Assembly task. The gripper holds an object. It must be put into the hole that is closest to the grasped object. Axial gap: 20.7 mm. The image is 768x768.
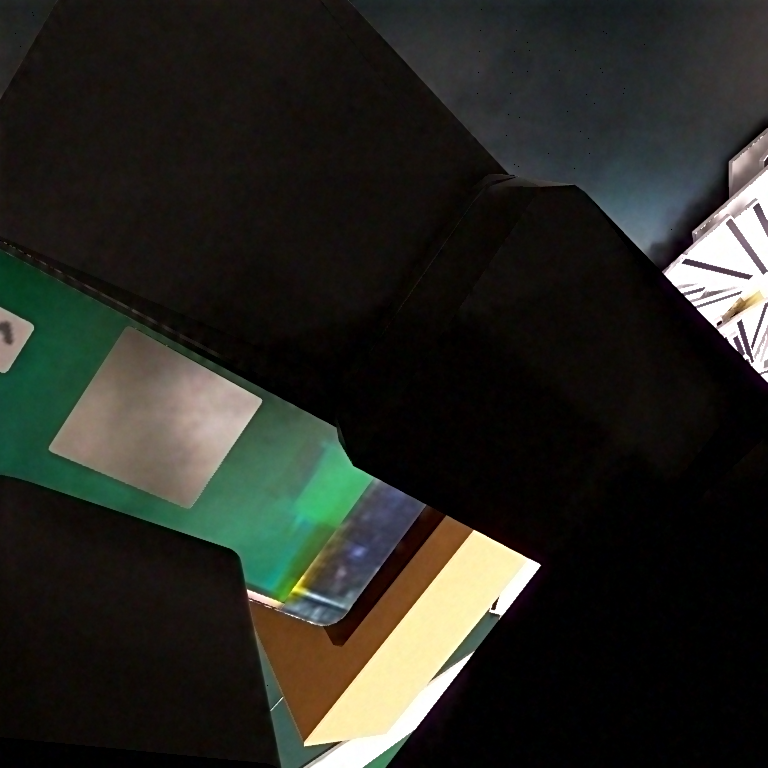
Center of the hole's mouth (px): (384,548)
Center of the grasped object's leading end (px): (394,528)
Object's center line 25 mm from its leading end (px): (310,486)
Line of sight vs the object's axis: 56°
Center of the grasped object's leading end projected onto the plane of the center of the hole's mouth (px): (438,543)
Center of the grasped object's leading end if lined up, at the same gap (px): (337,535)

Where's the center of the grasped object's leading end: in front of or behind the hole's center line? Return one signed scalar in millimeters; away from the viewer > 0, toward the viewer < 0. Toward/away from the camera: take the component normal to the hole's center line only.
-17.6

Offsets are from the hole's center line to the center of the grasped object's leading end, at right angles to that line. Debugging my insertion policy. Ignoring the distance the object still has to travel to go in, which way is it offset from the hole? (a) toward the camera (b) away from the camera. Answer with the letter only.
a

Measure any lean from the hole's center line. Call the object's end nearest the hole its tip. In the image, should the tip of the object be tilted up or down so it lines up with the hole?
up

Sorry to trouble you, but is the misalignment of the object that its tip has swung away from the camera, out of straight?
No
